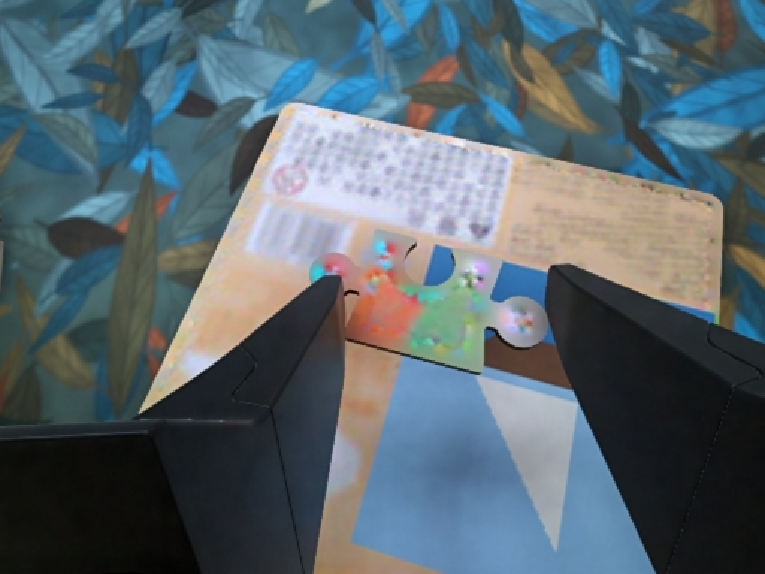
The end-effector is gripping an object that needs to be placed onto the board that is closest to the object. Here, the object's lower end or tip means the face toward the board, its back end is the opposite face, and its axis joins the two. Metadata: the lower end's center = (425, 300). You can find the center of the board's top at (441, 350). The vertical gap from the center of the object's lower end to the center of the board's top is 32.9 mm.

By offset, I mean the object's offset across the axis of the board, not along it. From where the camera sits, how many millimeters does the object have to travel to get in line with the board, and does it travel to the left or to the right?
6.5 mm, to the right
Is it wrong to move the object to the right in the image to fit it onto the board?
No
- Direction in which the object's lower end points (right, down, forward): [0.01, 0.37, 0.93]
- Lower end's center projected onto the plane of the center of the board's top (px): (418, 345)
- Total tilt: 2°
